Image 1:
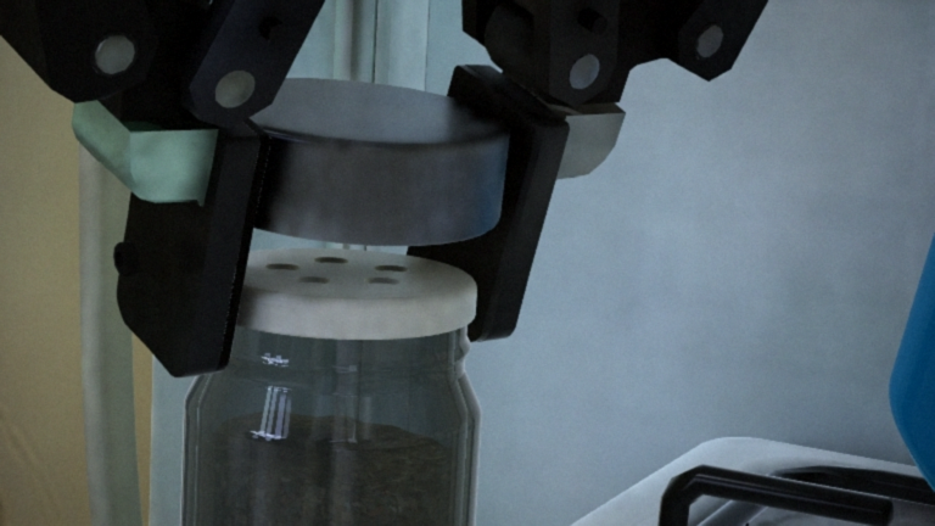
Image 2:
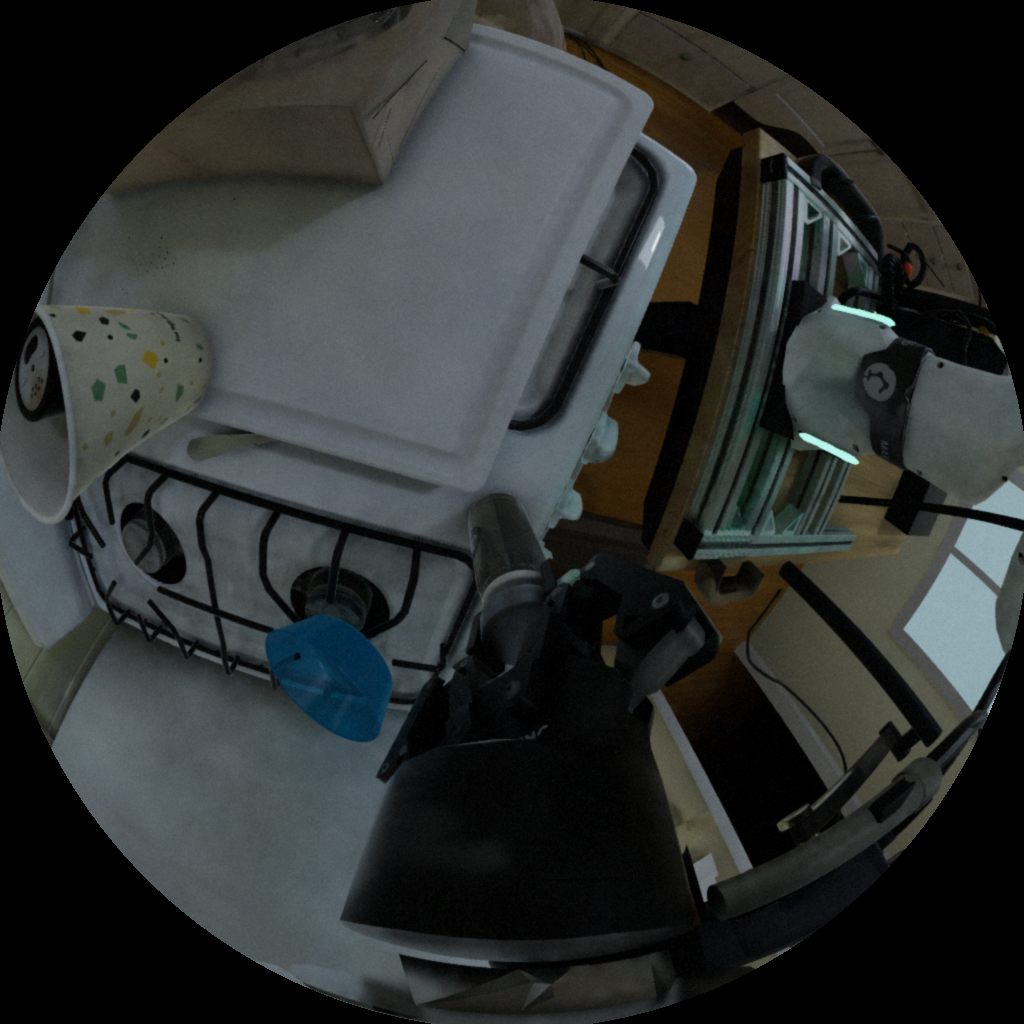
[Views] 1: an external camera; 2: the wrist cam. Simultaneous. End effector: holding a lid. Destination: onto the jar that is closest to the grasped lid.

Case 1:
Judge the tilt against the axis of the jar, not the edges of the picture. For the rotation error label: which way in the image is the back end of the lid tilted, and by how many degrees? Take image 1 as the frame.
Right, 3°
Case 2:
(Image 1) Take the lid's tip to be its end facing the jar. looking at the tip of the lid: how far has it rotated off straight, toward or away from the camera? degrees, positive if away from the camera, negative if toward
+5°
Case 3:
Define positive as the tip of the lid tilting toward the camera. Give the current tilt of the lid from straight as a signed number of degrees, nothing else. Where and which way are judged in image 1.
-5
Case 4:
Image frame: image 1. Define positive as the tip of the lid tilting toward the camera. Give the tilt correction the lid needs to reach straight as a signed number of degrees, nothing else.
5
